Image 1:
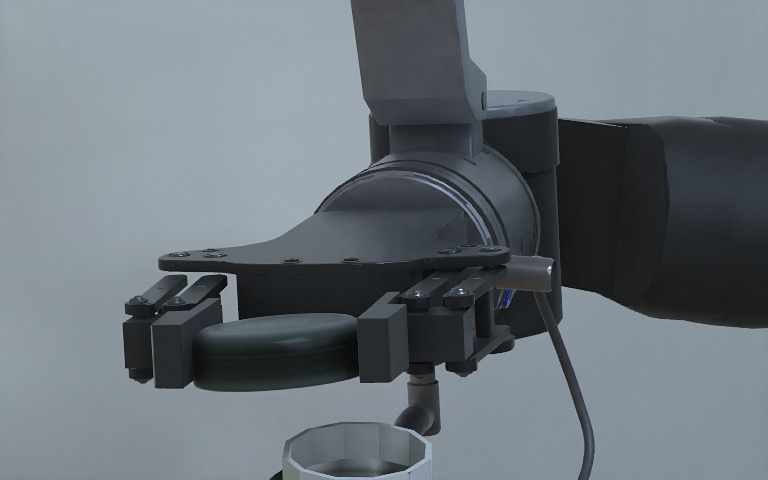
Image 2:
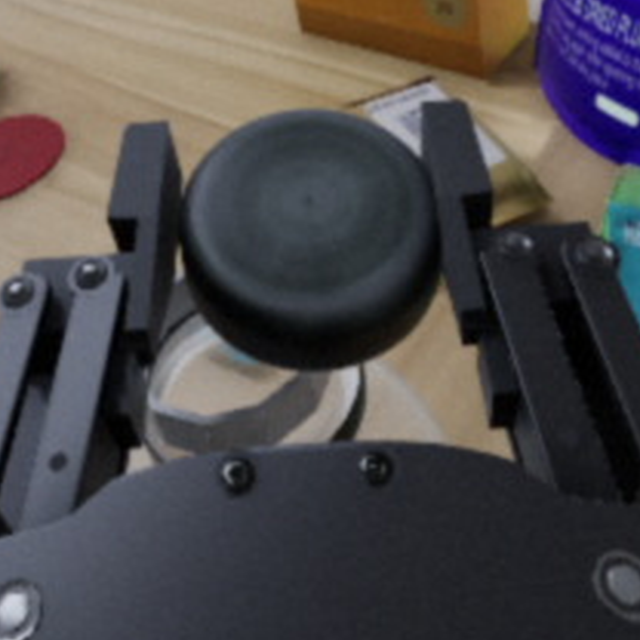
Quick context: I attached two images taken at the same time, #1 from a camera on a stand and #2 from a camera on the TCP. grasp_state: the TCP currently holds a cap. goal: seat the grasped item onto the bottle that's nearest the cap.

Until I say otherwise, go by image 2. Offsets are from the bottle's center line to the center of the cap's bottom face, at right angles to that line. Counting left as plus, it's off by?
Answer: -17.4 mm
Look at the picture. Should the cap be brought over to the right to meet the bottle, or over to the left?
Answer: left
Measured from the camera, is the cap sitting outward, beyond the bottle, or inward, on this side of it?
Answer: Inward
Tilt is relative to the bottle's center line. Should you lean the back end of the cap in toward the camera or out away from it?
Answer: away
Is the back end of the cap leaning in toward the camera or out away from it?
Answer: toward
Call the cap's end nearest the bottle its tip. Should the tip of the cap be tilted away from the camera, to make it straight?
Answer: No
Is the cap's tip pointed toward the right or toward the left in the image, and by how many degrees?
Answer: Toward the left, 4°
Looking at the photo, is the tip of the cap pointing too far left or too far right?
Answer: It's pointing too far left.
